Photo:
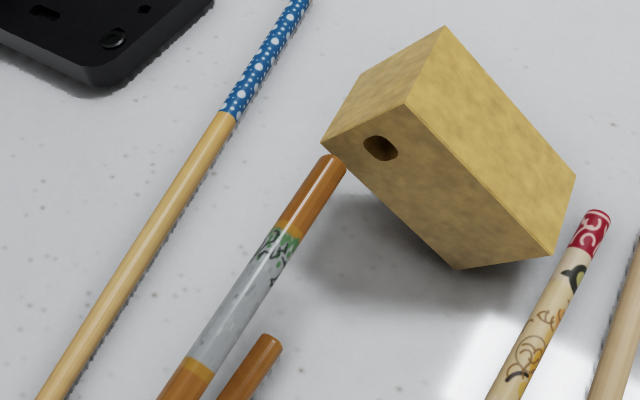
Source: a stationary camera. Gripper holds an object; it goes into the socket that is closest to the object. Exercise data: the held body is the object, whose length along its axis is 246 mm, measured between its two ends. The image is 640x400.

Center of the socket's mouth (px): [380, 148]
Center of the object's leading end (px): [334, 162]
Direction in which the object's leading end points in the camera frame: [0.48, -0.74, 0.46]
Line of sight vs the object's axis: 59.0°
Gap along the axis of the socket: 6.7 mm
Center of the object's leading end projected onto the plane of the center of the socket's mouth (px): [345, 142]

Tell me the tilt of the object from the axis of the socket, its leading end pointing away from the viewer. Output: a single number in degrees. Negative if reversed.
-2.7

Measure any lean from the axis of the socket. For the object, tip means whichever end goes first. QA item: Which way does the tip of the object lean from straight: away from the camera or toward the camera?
The tip leans 2.7° toward the camera.

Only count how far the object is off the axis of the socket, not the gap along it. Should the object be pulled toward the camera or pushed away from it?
pulled

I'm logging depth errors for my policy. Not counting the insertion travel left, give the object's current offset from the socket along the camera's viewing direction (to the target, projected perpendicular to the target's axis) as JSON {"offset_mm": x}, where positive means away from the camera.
{"offset_mm": 4.6}

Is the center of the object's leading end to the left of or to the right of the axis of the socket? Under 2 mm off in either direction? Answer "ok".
Left

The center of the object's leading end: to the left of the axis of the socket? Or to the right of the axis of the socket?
Left
